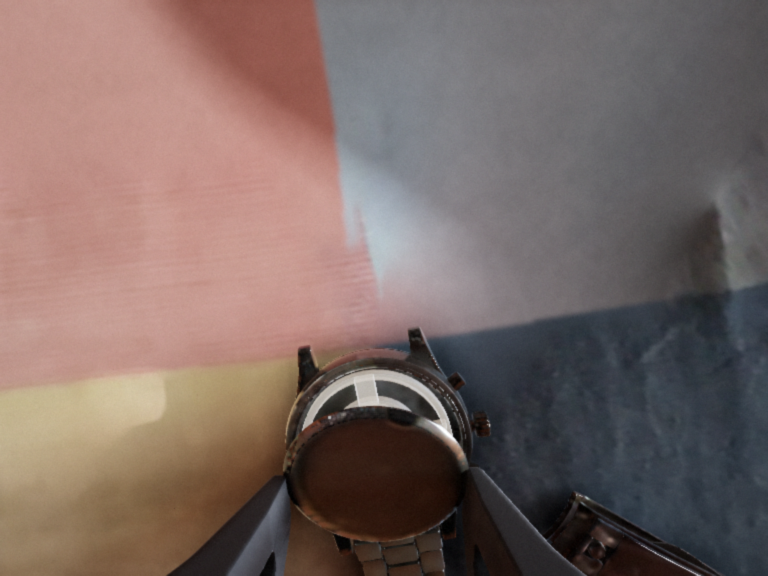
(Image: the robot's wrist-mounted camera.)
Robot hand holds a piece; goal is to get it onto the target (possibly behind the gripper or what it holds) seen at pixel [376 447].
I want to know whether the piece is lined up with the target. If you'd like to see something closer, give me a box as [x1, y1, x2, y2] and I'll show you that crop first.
[250, 286, 540, 576]
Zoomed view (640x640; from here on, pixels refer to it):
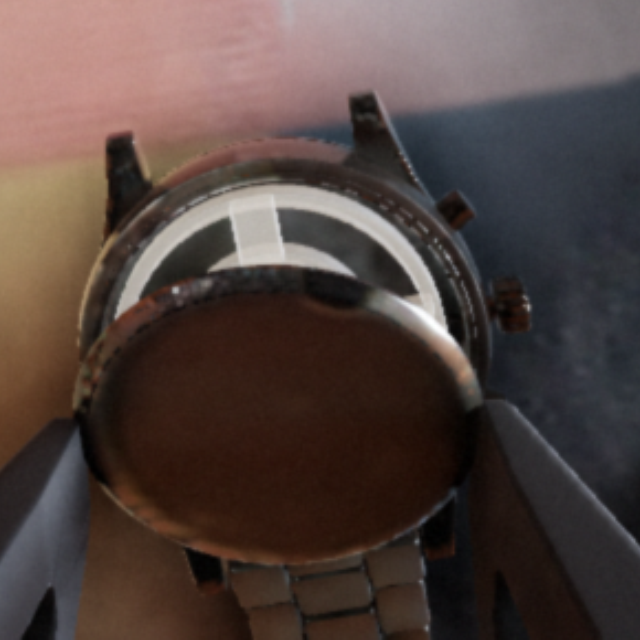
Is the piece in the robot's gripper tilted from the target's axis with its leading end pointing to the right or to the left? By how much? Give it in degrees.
0°
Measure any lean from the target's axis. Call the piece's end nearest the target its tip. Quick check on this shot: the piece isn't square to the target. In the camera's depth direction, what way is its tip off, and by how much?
Toward the camera, 18°
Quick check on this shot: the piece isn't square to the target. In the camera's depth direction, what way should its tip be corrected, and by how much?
Away from the camera, 18°
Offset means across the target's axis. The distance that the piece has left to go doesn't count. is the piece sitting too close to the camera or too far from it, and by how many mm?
too far from the camera, 1.0 mm
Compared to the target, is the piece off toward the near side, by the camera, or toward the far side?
Toward the far side, 1.0 mm.
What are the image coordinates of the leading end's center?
(278,417)
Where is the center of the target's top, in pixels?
(279,356)
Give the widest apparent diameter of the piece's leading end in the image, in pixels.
404 px
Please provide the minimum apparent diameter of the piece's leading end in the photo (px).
290 px
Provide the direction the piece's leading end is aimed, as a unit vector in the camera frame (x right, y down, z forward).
[0.02, -0.46, 0.89]
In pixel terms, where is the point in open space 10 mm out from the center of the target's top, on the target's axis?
(278,404)
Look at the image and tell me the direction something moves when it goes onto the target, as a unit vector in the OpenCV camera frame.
[0.00, -0.16, 0.99]
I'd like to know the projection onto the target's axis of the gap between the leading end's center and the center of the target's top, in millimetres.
10.6 mm
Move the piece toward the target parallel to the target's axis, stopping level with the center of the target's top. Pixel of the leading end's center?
(280,365)
